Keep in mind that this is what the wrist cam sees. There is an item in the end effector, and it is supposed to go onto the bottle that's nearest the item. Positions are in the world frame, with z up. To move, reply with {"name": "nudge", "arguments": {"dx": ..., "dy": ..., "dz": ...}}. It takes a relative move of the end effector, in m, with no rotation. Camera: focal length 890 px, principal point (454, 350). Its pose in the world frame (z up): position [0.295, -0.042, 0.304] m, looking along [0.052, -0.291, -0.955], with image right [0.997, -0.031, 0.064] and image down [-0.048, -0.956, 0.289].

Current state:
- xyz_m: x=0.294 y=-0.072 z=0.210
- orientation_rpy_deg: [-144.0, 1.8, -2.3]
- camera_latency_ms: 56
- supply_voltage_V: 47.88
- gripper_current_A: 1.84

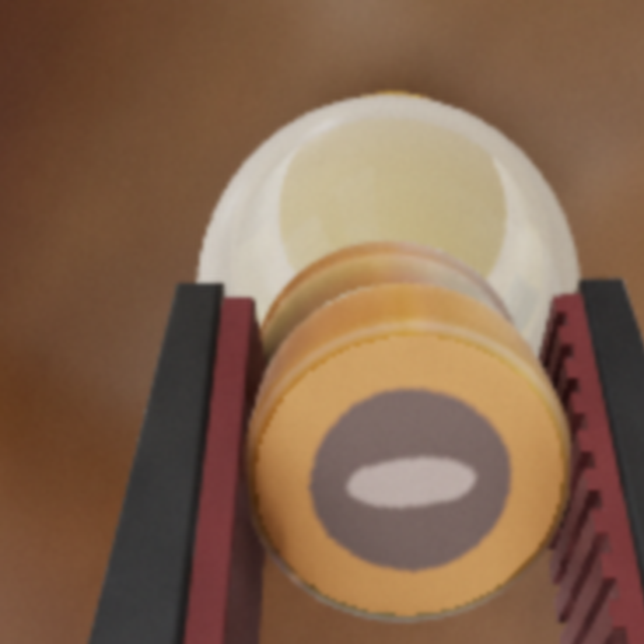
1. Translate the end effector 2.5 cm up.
{"name": "nudge", "arguments": {"dx": 0.000, "dy": 0.000, "dz": 0.025}}

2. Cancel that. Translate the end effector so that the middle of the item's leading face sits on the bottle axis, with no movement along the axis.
{"name": "nudge", "arguments": {"dx": -0.002, "dy": 0.000, "dz": 0.000}}
